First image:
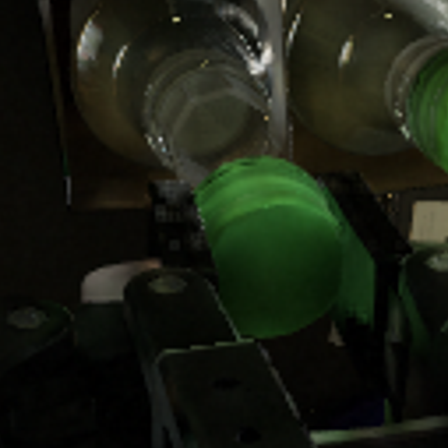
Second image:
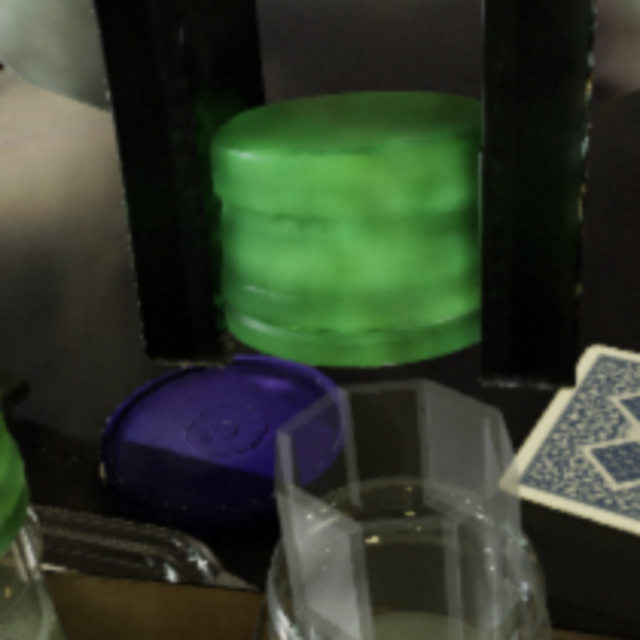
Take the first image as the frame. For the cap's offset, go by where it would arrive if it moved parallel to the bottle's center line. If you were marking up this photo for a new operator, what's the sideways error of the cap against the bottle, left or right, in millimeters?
Right, 4.4 mm
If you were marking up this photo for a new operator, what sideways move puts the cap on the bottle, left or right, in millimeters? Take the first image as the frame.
Left, 4.4 mm
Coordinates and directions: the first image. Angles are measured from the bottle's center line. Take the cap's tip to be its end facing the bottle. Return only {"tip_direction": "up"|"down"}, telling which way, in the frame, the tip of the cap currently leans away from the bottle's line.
{"tip_direction": "up"}
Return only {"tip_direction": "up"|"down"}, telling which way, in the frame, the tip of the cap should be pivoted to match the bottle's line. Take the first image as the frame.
{"tip_direction": "down"}
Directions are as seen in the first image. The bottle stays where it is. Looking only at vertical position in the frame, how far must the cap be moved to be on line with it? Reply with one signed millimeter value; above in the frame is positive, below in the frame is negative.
+12.4 mm
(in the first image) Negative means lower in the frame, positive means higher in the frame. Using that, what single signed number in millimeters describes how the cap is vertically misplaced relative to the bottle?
-12.4 mm
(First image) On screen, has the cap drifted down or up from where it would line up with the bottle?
Down
